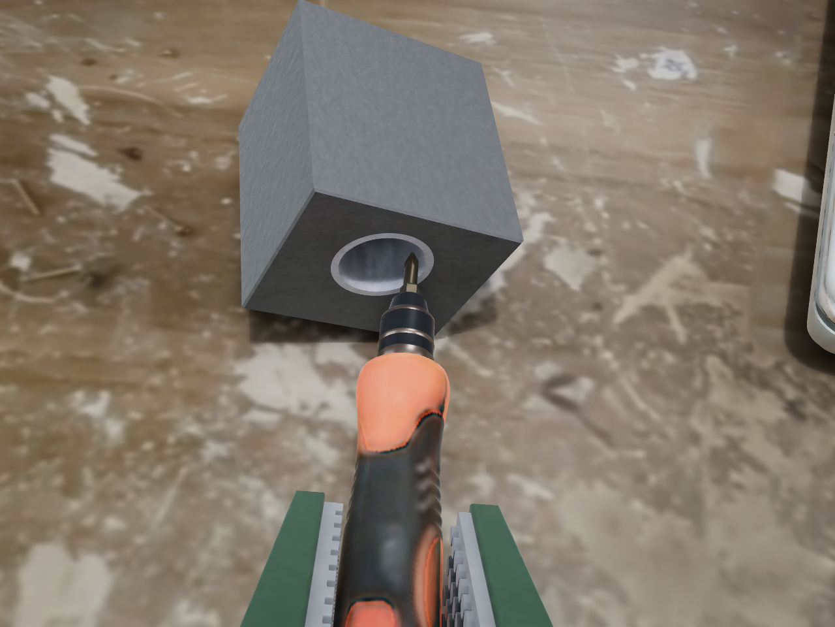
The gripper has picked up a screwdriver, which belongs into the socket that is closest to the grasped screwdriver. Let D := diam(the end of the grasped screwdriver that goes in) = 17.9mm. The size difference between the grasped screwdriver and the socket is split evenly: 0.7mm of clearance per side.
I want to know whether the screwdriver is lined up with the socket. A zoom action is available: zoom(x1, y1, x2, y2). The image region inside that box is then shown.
zoom(190, 120, 590, 520)
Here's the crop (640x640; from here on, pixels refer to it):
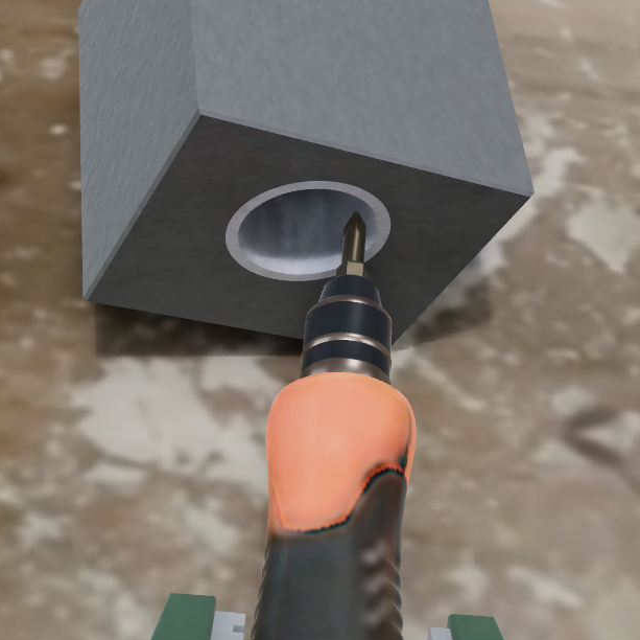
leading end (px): (356, 213)
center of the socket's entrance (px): (308, 233)
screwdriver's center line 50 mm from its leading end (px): (333, 549)
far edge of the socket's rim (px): (315, 273)
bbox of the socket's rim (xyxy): [237, 188, 378, 274]
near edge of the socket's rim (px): (301, 189)

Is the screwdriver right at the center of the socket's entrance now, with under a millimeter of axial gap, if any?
yes
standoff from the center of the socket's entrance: 0 mm
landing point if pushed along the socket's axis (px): (355, 211)
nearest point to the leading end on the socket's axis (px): (308, 235)
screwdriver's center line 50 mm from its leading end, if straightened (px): (408, 557)

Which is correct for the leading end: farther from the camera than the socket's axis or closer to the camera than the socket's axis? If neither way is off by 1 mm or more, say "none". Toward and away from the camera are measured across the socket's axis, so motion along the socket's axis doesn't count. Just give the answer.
closer

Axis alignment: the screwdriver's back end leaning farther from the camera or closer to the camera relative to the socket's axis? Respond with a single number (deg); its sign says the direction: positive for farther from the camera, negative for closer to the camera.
-4

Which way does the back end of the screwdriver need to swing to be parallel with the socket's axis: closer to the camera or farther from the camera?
farther
